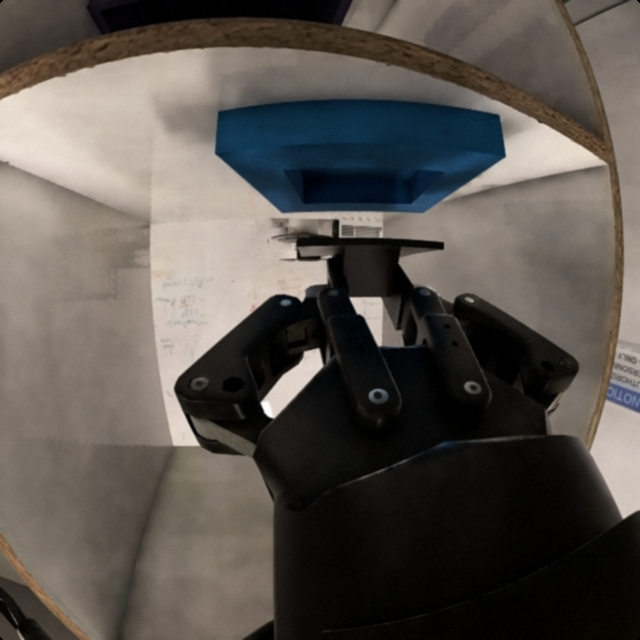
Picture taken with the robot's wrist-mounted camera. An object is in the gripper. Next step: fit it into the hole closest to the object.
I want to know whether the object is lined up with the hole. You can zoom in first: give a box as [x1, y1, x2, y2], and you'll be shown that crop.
[250, 110, 530, 390]
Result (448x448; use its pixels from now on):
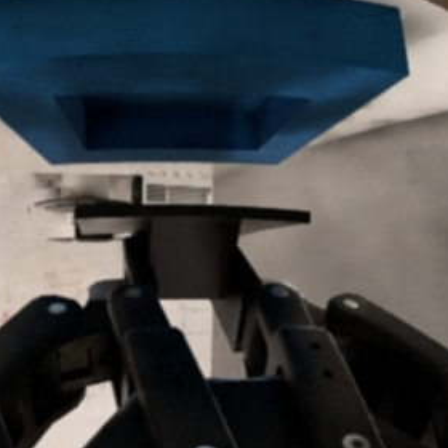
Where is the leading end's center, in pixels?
(177,214)
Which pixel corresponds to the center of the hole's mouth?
(177,126)
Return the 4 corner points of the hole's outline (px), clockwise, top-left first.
(52,95), (312,99), (257,150), (85,150)
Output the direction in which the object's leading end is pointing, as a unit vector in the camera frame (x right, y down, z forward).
[-0.01, -0.99, -0.14]
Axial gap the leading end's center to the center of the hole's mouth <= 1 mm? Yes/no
No
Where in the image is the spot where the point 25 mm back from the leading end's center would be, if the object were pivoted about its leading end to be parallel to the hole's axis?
(178,289)
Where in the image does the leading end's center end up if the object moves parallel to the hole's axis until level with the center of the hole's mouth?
(176,133)
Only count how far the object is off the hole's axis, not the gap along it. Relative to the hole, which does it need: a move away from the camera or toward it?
toward
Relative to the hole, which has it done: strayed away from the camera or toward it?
away
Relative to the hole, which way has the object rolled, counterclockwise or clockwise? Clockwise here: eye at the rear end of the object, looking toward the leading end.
Clockwise
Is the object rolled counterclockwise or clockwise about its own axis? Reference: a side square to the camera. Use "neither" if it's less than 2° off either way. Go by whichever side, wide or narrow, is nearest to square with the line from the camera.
Clockwise
